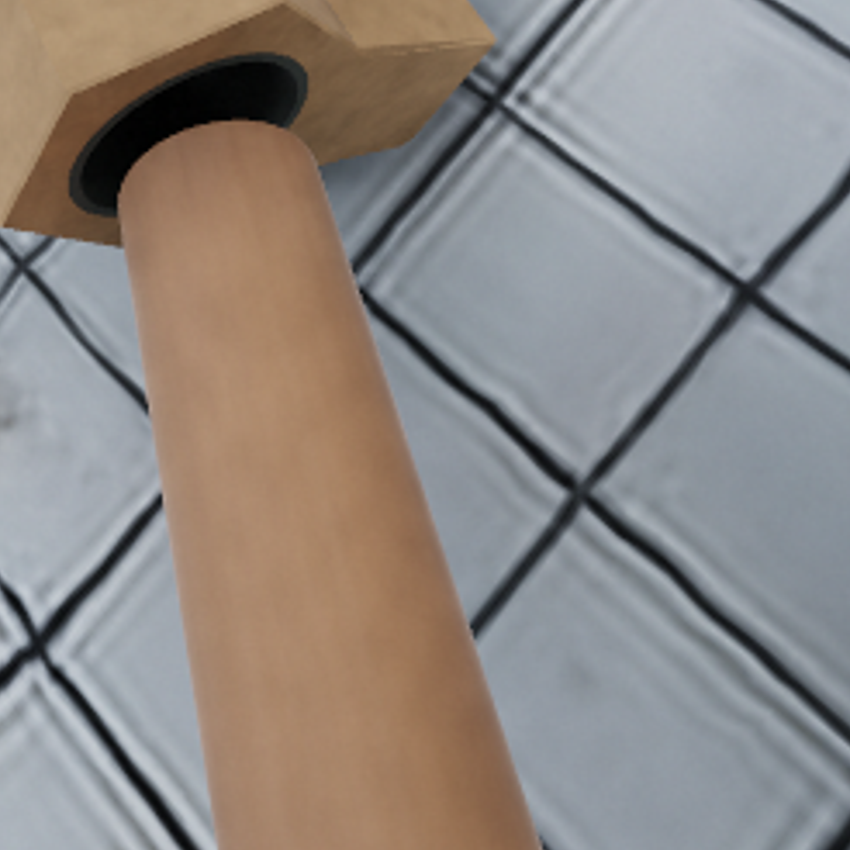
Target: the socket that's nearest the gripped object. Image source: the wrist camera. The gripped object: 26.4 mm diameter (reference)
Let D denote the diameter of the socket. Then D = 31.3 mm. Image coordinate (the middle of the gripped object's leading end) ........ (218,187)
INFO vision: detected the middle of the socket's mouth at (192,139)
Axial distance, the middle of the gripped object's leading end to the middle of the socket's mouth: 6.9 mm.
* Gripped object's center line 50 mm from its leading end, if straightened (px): (419,555)
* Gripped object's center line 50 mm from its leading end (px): (311,572)
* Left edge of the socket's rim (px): (86,197)
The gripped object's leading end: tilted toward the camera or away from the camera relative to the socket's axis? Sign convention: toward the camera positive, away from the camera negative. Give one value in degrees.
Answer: -16.9
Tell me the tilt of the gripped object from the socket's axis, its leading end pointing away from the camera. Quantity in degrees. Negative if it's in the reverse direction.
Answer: 16.9
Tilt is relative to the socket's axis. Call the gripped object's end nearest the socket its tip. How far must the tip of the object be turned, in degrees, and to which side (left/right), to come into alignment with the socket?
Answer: 11.7 degrees, left
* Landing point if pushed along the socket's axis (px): (195,145)
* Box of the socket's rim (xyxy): [80, 61, 297, 209]
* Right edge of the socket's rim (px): (296,82)
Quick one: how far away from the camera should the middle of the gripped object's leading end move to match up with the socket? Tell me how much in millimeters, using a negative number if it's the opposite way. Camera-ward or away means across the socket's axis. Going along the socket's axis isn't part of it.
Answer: -2.1
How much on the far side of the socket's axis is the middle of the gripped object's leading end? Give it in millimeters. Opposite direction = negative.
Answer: 2.1
